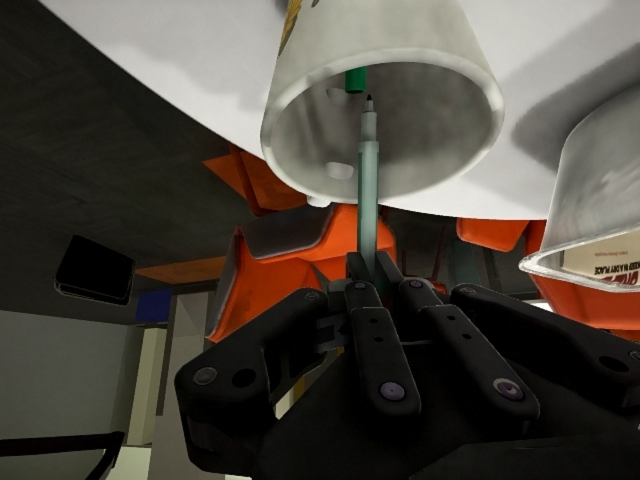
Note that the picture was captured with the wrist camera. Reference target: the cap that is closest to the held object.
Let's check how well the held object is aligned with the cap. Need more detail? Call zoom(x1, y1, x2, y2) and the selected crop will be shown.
zoom(320, 60, 440, 180)
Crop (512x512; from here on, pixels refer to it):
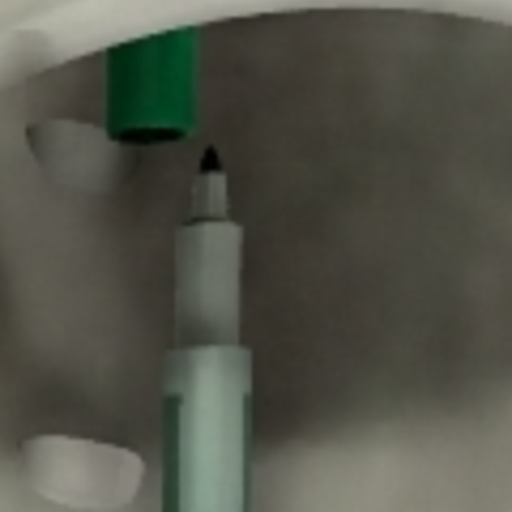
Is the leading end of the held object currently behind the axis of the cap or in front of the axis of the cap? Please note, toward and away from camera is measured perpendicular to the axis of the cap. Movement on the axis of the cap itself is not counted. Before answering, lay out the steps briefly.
Leading end at (210, 146), cap at (150, 135)
Gap along the axis ≈ 2.6 mm
Pushed straight in, it lands at (211, 120)
Its miss has a component of 12.6 px toward the viewer
Scale that way ≈ 2.16 px/mm
Offset = 12.6 / 2.16 = 5.8 mm
Answer: In front
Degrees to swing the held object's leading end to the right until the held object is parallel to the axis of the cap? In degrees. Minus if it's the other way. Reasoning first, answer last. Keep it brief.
Leading end at (210, 146)
30 mm back along its center line: (206, 428)
If it were straight, that would be at (204, 429)
The difference has a component of 2.2 px to the right
At about 8.91 px/mm, that's 2.2 / 8.91 = 0.2 mm
Its tail end leans asin(0.2 / 30) = 0° that way
Answer: 0
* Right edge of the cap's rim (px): (182, 134)
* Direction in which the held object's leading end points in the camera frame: [-0.01, -0.98, -0.20]
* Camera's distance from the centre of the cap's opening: 17.7 cm
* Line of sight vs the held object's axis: 78°
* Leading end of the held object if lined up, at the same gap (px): (150, 159)
